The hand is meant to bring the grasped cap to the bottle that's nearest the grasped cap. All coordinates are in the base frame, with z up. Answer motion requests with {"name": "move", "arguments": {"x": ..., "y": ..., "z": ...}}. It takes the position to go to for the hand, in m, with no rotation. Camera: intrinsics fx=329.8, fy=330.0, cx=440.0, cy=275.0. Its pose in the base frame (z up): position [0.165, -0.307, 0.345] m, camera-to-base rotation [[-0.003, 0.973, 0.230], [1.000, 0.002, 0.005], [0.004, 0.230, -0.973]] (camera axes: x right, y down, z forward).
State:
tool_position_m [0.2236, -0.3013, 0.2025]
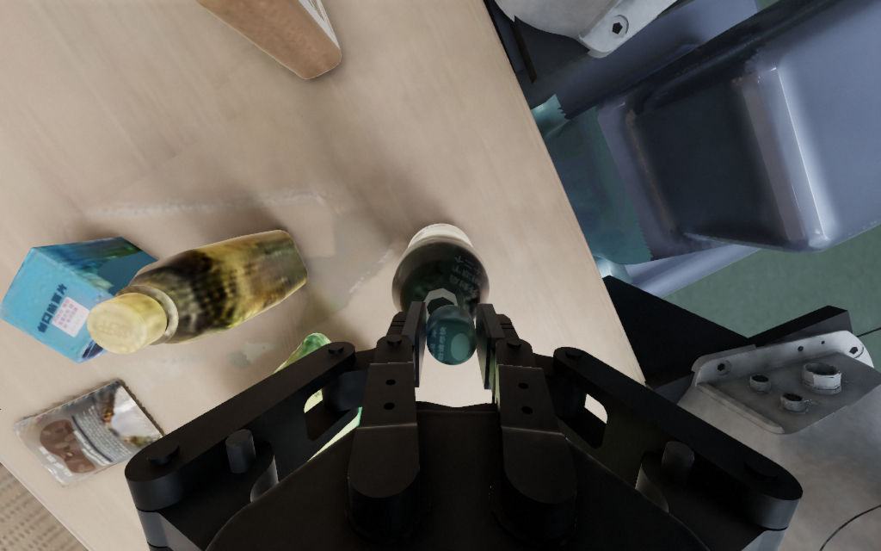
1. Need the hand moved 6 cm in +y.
{"name": "move", "arguments": {"x": 0.2236, "y": -0.2413, "z": 0.2025}}
